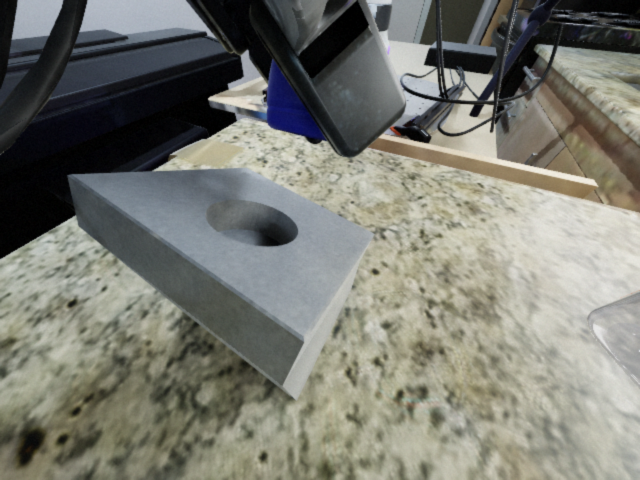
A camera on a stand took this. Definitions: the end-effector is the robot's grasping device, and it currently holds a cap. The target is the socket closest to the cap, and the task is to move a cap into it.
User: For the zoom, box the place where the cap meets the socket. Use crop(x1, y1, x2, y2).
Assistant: crop(150, 20, 410, 280)
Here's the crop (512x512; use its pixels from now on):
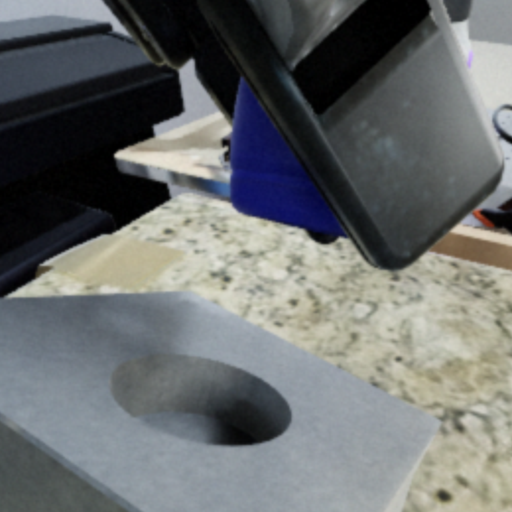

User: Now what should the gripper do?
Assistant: Swing the cap's rear end 7.6° right and 6.1° towards the camera, pivoting on its leading end. Shift the cap 11.0 mm left and 10.9 mm towards the camera. Then guide it straight in.
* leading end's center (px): [316, 230]
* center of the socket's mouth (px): [207, 394]
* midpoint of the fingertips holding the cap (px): [387, 216]
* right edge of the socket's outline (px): [291, 417]
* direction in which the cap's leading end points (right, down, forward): [-0.20, 0.90, 0.40]
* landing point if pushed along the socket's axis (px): [269, 386]
